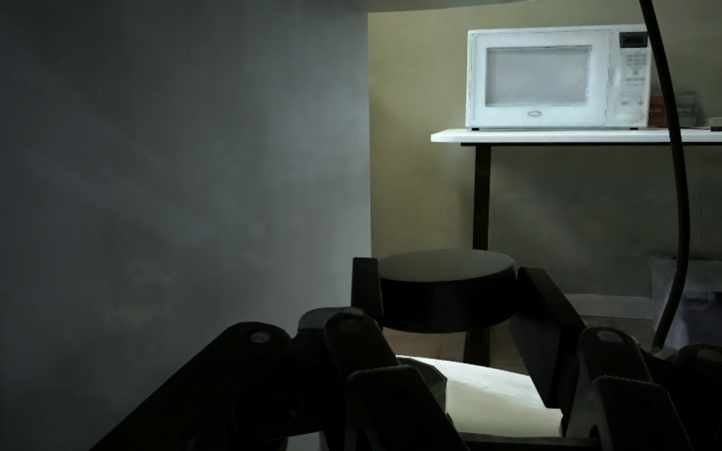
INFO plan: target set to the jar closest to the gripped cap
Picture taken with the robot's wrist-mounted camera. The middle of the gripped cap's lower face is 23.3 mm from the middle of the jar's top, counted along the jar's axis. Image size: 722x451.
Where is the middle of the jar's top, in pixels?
[385, 380]
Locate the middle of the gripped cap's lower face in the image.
[440, 309]
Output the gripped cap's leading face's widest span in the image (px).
149 px
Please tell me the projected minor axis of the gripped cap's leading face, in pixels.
44 px
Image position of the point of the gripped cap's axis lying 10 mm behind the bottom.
[438, 277]
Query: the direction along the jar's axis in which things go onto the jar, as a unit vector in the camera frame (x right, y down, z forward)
[0.01, 0.98, 0.18]
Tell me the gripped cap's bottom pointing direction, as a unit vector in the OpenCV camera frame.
[0.08, 0.98, 0.15]
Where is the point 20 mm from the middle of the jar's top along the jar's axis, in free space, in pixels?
[385, 319]
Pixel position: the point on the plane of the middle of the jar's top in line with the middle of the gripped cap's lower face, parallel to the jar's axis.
[439, 382]
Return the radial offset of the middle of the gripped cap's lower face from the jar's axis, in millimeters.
16.8 mm
